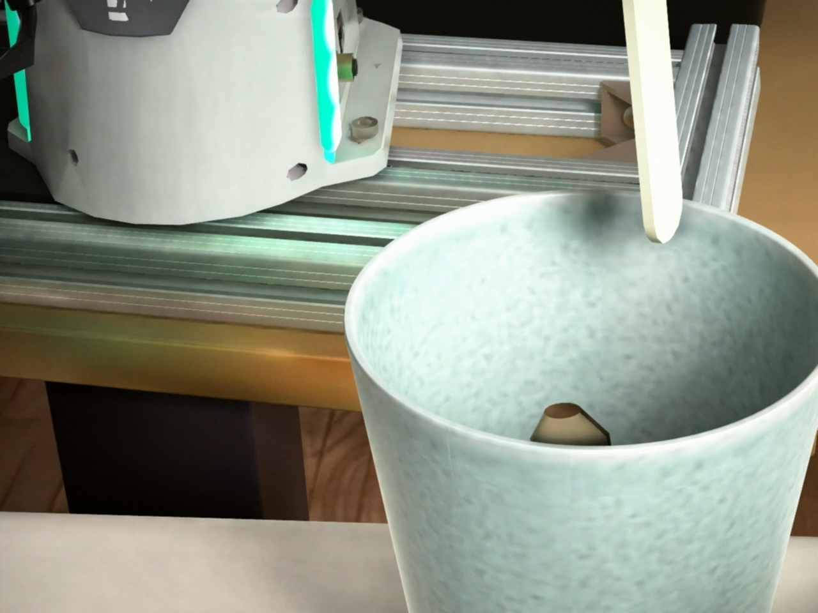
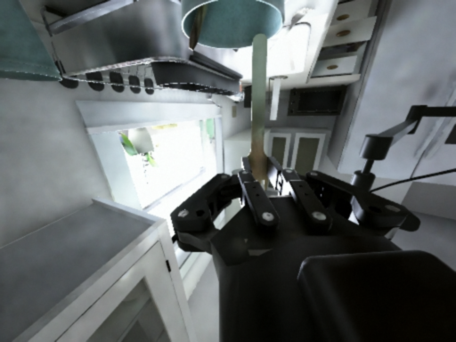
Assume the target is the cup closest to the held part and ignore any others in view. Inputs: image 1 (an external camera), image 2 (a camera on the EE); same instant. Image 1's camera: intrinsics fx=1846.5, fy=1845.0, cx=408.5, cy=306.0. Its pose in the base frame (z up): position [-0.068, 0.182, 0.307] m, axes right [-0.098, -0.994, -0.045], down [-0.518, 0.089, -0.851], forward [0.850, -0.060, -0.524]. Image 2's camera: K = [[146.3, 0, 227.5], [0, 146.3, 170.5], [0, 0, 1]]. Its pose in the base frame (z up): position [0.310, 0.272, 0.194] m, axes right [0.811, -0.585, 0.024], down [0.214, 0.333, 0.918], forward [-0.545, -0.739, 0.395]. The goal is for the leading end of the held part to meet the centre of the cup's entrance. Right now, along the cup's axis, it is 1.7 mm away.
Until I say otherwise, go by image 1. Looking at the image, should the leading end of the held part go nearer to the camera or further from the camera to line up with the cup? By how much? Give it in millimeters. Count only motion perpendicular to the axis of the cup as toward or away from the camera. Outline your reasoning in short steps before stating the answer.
Image 1: leading end at (665, 237), cup at (589, 305)
Image 2: leading end at (260, 34), cup at (232, 30)
Let g be the gap along the axis, d the offset away from image 1's camera, and s the offset to the right in image 1
s ≈ 13.8 mm
In image 1 it looks 13.0 mm out along the axis: 0.85 g + 0.52 d - 0.01 s = 13.0
In image 2 it looks 25.9 mm across the axis (right is positive): 0.93 d + 0.38 s = 25.9
Solving: g = 1.9 mm, d = 22.2 mm
=> nearer, 22.2 mm
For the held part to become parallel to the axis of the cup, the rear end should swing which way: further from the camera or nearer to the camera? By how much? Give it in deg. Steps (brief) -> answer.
If it were straight, the held part would be seen about 60° from end-on
It's seen about 64° from end-on
Its rear end leans 64 - 60 = 4° further from the camera, so its leading end points nearer to the camera
=> nearer, 4°
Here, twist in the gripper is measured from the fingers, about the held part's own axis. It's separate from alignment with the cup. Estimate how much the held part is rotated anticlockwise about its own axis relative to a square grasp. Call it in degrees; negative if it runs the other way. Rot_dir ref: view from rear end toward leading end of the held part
+1
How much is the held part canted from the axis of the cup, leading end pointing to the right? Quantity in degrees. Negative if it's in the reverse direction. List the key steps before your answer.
Leading end at (665, 237)
30 mm back along its center line: (652, 90)
If it were straight, that would be at (670, 93)
The difference has a component of 17.6 px to the left
At about 5.54 px/mm, that's 17.6 / 5.54 = 3.2 mm
Its rear end leans asin(3.2 / 30) = 6° that way, so its leading end points to the right
=> +6
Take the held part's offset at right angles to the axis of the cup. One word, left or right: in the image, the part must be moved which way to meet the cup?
left
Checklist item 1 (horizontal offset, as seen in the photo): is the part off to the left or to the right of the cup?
Right
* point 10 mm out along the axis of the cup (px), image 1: (589, 257)
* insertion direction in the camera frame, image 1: [0.04, 0.85, 0.52]
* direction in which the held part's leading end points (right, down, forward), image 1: [0.14, 0.88, 0.46]
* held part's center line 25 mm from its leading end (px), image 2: (259, 65)
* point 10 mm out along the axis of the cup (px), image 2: (232, 44)
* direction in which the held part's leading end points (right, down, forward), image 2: [-0.03, -0.96, -0.28]
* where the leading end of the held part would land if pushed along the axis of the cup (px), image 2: (260, 31)
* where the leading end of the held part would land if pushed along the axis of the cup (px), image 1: (665, 245)
